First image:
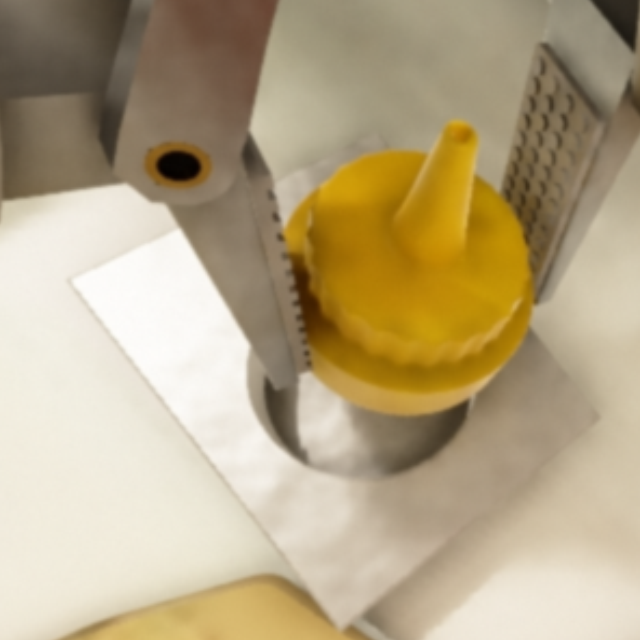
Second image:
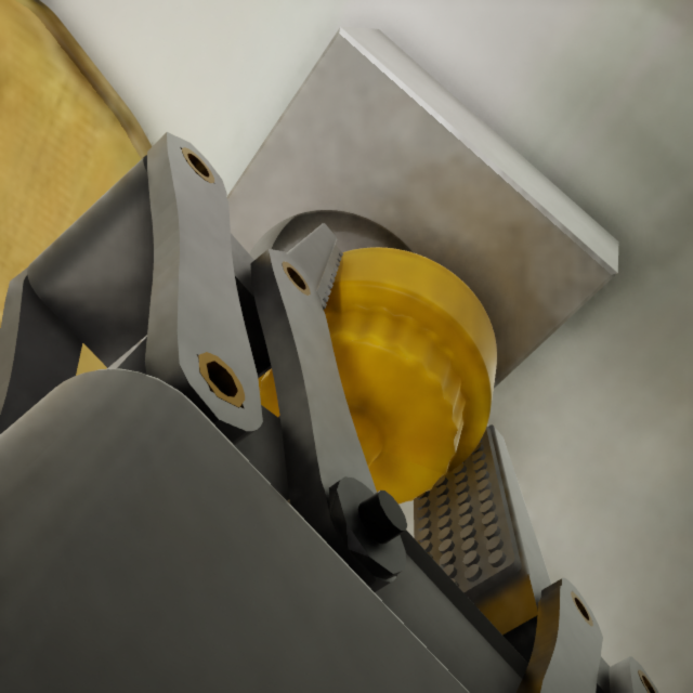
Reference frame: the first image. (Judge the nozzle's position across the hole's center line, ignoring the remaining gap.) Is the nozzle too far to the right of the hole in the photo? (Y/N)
Y

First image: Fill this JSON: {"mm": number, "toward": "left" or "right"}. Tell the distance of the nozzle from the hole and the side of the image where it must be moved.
{"mm": 11, "toward": "left"}

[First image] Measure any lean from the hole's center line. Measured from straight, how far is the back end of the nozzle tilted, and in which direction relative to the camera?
2.5°, away from the camera

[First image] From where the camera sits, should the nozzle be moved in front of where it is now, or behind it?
in front

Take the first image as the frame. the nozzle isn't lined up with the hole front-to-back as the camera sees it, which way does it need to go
forward, toward the camera

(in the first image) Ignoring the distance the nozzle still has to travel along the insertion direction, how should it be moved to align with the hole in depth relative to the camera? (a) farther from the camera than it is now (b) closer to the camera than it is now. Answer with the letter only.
b

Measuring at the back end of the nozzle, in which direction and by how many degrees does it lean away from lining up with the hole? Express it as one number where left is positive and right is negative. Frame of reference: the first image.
-8.3°
